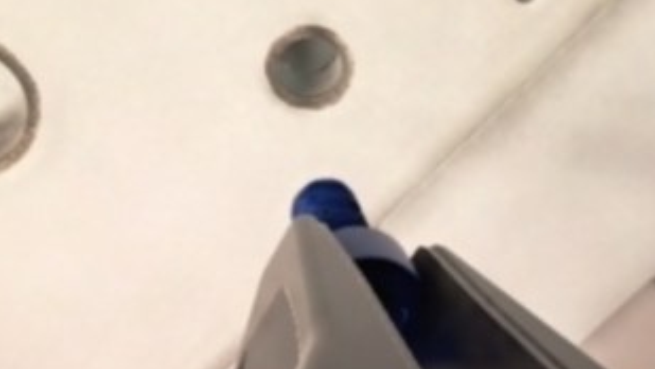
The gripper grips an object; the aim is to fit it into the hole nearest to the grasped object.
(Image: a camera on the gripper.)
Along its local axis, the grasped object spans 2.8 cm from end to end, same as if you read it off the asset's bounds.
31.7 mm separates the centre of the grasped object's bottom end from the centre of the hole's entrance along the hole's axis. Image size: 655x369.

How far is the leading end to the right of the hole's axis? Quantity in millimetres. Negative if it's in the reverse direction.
0.2
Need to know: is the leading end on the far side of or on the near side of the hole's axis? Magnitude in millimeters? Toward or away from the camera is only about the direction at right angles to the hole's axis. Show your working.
Leading end at [323, 208], hole at [309, 68]
Gap along the axis ≈ 31.7 mm
Pushed straight in, it lands at [313, 97]
Its miss has a component of 29.9 px to the far side
Scale that way ≈ 6.5 px/mm
Offset = 29.9 / 6.5 = 4.6 mm
Final answer: 4.6 mm to the far side
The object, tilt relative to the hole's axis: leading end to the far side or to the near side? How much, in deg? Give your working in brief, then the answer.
Leading end at [323, 208]
10 mm back along its center line: [337, 243]
If it were straight, that would be at [327, 254]
The difference has a component of 9.3 px to the near side
At about 8.06 px/mm, that's 9.3 / 8.06 = 1.2 mm
Its rear end leans asin(1.2 / 10) = 7° that way, so its leading end points to the far side
Final answer: 7 degrees to the far side
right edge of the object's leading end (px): [357, 204]
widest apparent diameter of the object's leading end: 68 px
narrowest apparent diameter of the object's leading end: 63 px
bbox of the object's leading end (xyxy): [289, 176, 356, 241]
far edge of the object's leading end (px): [326, 241]
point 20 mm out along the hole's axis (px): [314, 130]
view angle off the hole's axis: 23 degrees
